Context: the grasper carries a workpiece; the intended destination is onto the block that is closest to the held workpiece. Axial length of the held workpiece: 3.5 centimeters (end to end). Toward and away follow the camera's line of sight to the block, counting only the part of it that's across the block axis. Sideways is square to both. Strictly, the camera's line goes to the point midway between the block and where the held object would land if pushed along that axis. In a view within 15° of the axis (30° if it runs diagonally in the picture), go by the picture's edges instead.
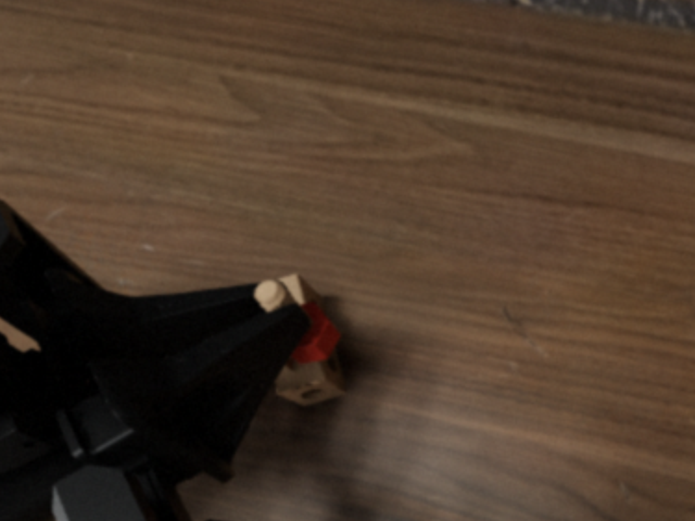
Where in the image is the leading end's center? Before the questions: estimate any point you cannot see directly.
(314, 341)
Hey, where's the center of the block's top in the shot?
(286, 333)
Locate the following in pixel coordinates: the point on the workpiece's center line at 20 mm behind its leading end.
(289, 314)
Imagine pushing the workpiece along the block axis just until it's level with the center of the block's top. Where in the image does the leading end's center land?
(329, 352)
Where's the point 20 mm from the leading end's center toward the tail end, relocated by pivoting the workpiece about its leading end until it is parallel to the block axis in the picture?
(291, 324)
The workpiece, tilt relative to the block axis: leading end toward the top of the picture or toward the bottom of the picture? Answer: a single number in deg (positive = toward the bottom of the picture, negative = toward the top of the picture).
9
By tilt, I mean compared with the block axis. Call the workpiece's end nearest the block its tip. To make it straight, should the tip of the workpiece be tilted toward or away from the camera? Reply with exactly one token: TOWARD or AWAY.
AWAY
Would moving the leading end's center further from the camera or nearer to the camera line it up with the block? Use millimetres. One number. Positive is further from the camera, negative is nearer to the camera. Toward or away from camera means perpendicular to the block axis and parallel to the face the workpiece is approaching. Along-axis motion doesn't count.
24.7
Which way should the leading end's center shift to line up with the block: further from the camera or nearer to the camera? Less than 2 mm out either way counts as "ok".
further
